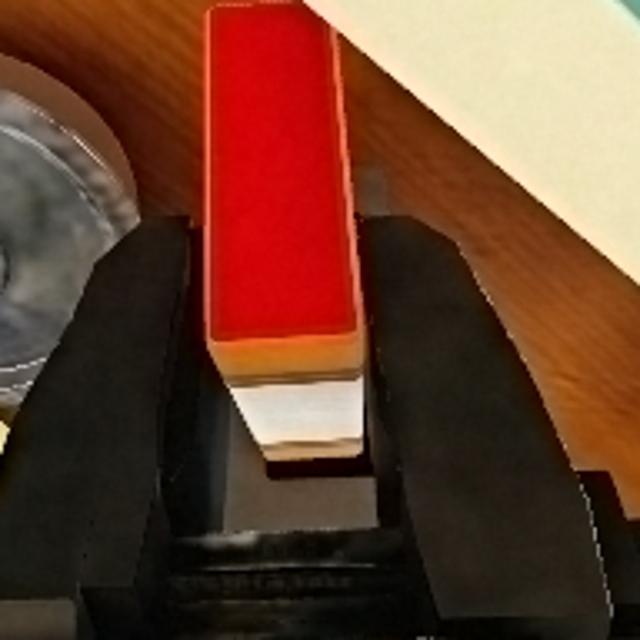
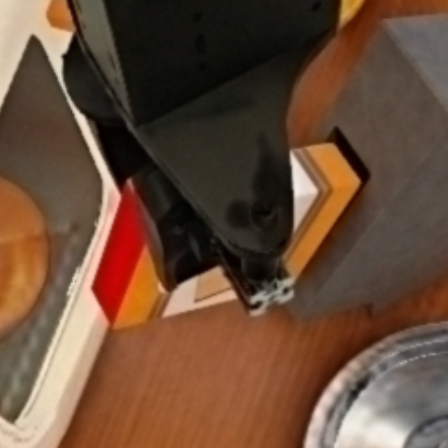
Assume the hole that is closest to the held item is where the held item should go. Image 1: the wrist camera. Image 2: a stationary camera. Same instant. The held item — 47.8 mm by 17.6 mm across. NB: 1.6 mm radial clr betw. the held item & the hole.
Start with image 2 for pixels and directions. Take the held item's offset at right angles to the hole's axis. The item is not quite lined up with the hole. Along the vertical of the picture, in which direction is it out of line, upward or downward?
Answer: Downward
